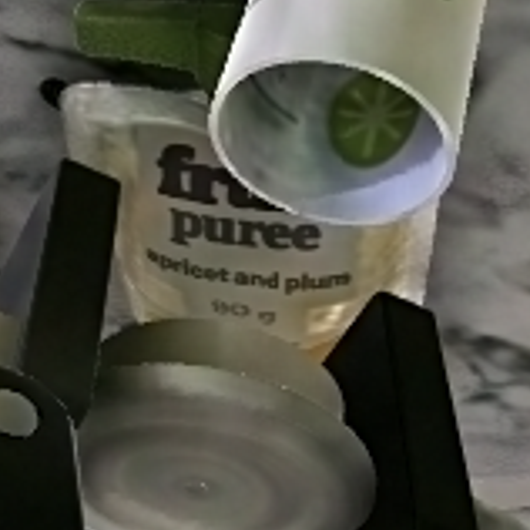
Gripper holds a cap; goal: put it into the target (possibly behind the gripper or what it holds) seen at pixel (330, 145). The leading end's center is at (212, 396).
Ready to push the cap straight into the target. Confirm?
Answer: No. Swing the cap's rear end 5.5° left and 3.5° away from the camera, pivoting on its leading end. Shift the cap 5.1 mm right and 2.5 mm toward the camera. Then push it straight in.
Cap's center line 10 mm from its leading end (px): (198, 481)
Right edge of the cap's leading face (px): (341, 422)
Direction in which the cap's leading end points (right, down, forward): [0.15, -0.74, 0.65]
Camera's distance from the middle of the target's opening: 16.0 cm
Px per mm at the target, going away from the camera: 5.5
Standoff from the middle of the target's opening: 35.5 mm
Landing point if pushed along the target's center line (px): (285, 146)
